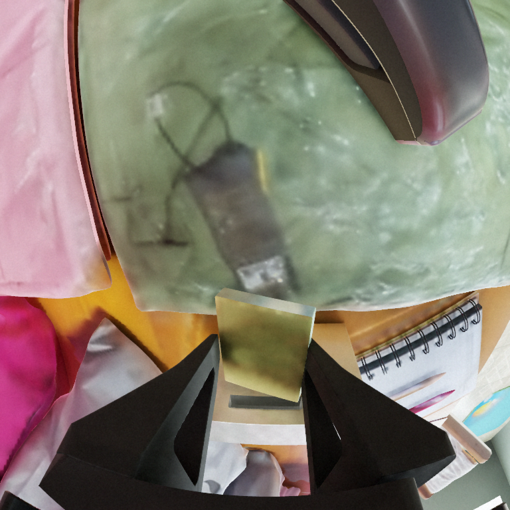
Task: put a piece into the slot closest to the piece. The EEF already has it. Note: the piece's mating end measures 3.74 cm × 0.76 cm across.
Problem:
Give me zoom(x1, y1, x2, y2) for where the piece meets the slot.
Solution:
zoom(180, 260, 350, 430)
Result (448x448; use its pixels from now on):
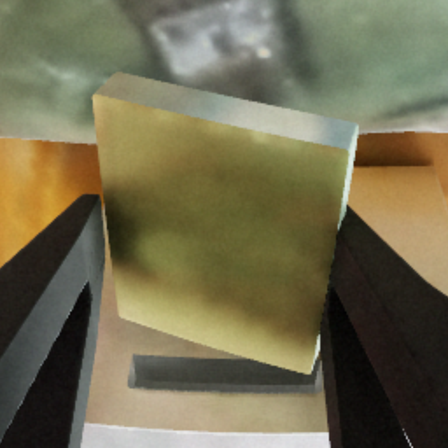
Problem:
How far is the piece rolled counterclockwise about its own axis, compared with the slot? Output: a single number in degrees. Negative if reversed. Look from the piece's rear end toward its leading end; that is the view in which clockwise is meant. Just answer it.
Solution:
-19
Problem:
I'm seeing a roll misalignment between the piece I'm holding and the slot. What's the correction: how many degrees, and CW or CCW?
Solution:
19° CCW
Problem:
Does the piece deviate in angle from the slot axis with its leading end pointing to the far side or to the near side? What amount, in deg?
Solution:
1 degree to the near side
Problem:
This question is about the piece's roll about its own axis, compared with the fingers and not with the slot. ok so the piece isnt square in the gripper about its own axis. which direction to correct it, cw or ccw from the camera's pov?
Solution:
ccw
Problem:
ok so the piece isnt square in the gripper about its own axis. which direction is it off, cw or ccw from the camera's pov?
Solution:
cw
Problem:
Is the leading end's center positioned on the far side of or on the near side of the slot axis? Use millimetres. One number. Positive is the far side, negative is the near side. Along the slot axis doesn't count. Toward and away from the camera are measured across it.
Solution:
-0.9
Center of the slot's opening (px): [225, 375]
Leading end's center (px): [217, 334]
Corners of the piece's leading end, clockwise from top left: [135, 292], [321, 346], [309, 377], [117, 319]
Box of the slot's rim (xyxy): [126, 353, 322, 393]
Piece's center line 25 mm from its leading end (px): [219, 241]
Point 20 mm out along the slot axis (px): [226, 317]
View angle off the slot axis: 33 degrees
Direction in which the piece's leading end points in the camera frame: [0.00, 0.92, 0.40]
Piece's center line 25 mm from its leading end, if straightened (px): [218, 244]
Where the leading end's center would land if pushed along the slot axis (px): [216, 379]
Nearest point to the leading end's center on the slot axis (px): [226, 331]
